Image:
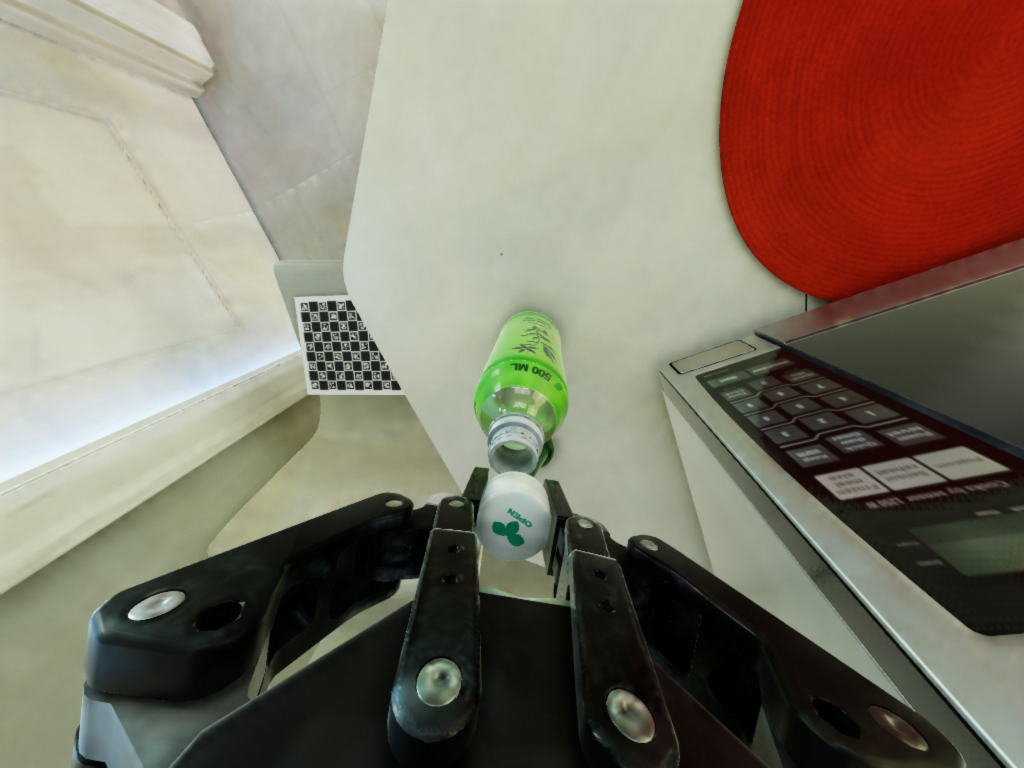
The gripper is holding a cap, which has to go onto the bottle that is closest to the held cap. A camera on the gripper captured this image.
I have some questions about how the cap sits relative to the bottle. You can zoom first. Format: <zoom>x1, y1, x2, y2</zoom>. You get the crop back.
<zoom>460, 410, 620, 570</zoom>
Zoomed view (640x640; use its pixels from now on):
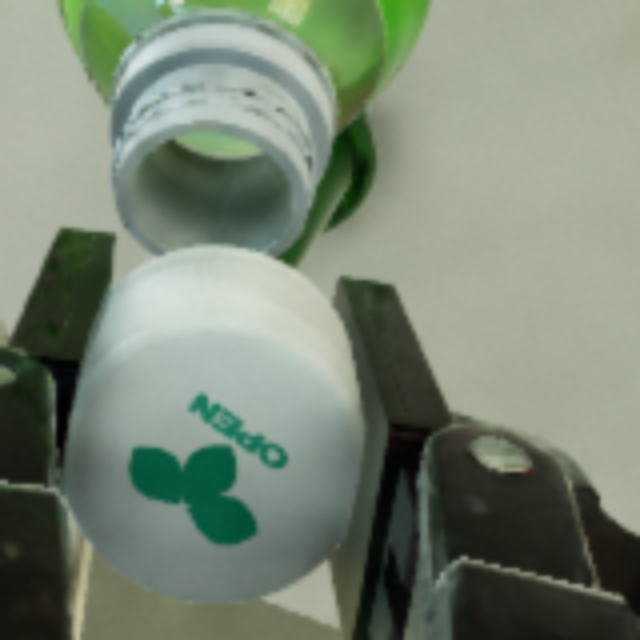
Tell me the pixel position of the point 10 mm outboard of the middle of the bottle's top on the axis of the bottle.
[202, 255]
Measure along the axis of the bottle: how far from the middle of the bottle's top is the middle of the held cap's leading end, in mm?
26.7 mm
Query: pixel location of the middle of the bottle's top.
[210, 200]
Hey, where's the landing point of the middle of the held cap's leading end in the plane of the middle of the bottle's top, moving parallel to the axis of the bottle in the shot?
[235, 207]
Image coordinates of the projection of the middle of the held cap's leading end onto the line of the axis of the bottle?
[186, 365]
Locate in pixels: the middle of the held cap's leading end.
[216, 373]
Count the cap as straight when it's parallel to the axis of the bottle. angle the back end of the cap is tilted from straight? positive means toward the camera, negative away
+20°
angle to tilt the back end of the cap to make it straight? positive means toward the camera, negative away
-20°
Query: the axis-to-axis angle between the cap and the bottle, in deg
20
